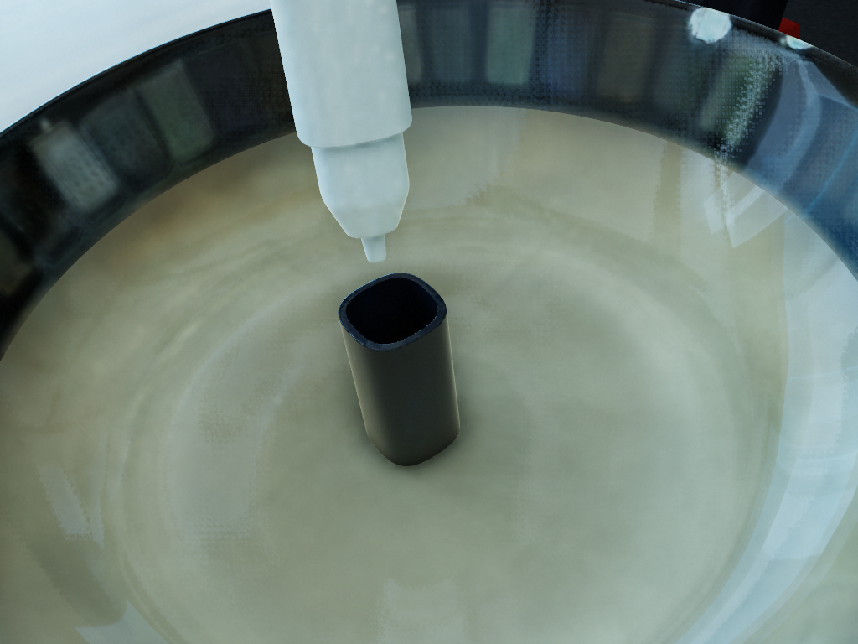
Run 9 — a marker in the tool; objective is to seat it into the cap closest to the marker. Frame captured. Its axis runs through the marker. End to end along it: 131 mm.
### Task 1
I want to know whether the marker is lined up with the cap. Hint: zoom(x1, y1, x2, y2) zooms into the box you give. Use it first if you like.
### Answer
zoom(210, 60, 550, 400)
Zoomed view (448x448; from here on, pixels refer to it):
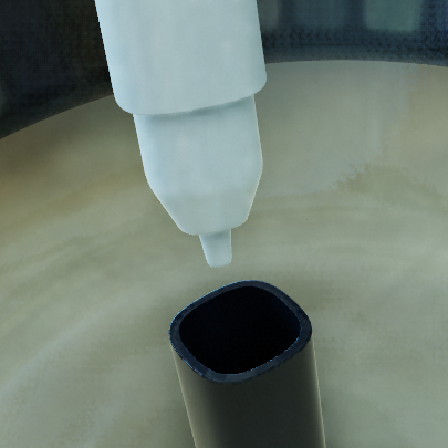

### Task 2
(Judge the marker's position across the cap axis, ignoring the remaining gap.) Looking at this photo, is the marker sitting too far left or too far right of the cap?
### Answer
It's sitting too far left.

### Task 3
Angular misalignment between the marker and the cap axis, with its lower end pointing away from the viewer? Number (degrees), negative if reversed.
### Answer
-12

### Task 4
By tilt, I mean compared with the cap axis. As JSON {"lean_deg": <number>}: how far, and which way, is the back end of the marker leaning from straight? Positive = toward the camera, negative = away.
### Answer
{"lean_deg": -12}

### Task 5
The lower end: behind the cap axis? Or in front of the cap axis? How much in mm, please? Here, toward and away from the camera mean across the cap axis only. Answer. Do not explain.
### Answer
4.1 mm behind

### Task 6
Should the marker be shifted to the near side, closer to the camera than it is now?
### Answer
Yes

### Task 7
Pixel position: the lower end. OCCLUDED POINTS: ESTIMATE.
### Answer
(220, 264)

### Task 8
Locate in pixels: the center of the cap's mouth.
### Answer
(239, 329)

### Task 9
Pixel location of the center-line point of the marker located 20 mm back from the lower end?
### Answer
(196, 123)

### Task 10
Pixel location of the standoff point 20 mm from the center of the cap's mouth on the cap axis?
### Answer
(220, 214)

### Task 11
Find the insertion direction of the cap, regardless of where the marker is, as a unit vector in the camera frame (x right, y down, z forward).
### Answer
[0.09, 0.69, 0.72]

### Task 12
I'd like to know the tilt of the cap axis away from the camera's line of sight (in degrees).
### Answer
46

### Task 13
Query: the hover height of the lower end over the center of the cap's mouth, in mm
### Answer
8.4

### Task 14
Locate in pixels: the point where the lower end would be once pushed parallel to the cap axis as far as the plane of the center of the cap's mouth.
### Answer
(228, 310)
